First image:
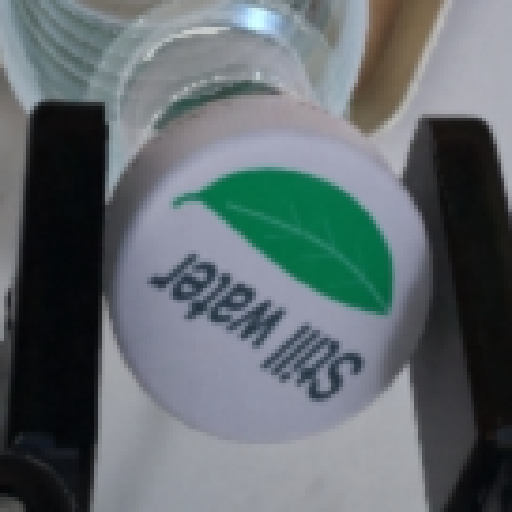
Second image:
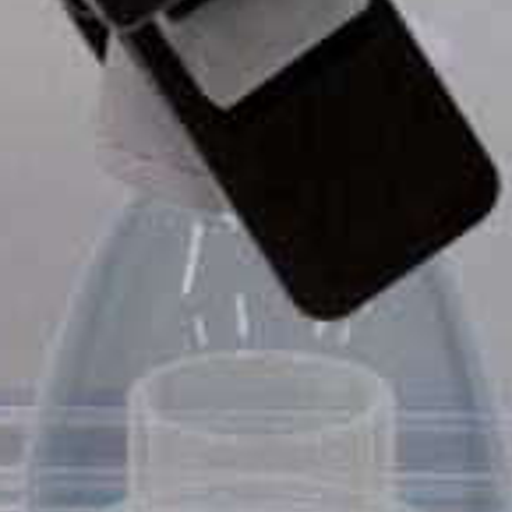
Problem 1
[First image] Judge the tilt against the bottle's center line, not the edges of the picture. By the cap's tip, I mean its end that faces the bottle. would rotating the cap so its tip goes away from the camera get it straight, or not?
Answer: no
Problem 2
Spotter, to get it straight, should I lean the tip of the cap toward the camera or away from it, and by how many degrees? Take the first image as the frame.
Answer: Toward the camera, 9°
